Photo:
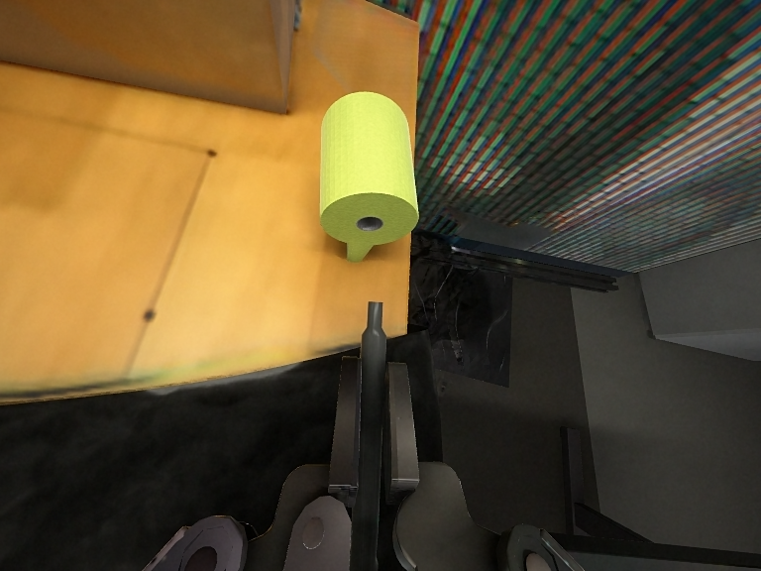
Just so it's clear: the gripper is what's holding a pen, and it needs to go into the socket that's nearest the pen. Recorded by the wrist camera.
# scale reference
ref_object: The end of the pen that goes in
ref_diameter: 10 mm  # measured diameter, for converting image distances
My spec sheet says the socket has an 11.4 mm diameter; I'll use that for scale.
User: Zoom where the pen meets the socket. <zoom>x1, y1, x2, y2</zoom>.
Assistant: <zoom>190, 130, 470, 410</zoom>
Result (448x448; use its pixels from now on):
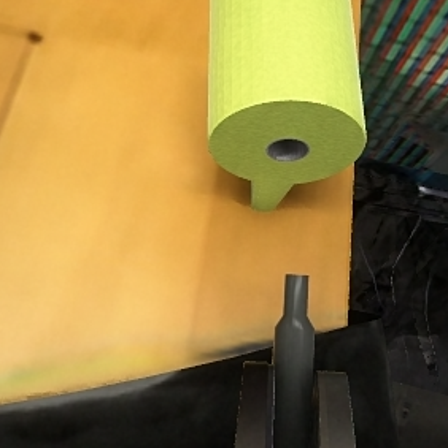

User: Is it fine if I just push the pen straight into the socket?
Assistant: No. Swing the pen's back end 6° right and 11° to the near side, pivoting on its leading end. Shift the pen 0.8 mm left and 2.4 mm to the far side. Then guide it straight in.

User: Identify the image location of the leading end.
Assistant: [297, 274]

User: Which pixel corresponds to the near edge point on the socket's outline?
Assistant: [287, 139]

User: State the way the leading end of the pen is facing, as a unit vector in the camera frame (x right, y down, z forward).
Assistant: [0.05, -0.99, 0.09]

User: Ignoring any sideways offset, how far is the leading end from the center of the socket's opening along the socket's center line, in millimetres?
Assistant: 36.5 mm

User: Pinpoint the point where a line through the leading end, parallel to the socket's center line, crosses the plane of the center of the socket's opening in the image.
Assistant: [290, 145]

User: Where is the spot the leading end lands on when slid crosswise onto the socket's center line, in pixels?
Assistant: [294, 277]

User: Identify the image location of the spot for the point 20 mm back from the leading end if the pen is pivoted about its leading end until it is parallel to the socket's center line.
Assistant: [301, 358]
